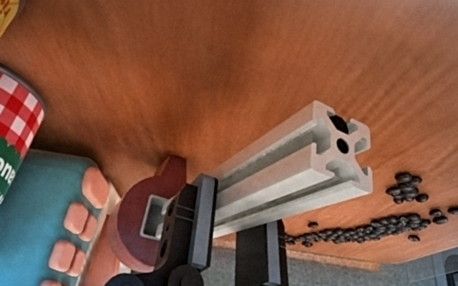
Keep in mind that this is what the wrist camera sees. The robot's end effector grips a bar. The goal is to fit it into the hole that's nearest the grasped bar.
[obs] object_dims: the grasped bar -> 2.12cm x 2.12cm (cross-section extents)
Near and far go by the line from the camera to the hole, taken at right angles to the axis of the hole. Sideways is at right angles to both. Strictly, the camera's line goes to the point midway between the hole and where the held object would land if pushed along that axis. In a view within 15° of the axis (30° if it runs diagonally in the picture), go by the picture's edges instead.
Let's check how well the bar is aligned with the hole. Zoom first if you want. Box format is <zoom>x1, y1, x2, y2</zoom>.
<zoom>100, 136, 250, 286</zoom>
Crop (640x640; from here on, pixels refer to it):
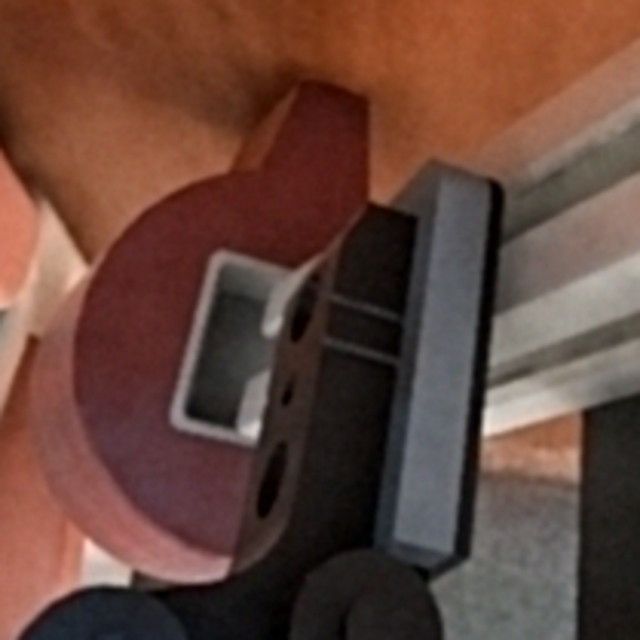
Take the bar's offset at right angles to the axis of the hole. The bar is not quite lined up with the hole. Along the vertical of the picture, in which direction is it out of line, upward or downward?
Downward
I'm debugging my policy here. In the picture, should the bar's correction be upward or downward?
Upward
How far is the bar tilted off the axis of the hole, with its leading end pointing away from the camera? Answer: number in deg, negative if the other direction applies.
1
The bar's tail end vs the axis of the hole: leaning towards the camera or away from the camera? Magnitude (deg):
1 degree towards
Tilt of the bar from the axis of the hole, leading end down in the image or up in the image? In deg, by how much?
1 degree up
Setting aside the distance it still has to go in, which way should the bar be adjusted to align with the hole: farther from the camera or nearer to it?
Nearer
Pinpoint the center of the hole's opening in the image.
(277,356)
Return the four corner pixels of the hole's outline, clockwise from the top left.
(220,260), (366,301), (335,454), (180,417)
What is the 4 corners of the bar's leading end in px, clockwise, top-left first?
(274,281), (411,322), (379,469), (234,432)
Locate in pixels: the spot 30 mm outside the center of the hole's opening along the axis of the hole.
(356,310)
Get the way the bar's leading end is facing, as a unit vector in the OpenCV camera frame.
[-0.47, 0.36, 0.81]
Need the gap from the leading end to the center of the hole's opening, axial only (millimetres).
5
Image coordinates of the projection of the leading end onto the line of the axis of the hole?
(288,350)
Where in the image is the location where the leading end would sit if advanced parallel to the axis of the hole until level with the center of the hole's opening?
(315,380)
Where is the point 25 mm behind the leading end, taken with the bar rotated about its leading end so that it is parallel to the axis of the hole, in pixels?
(396,338)
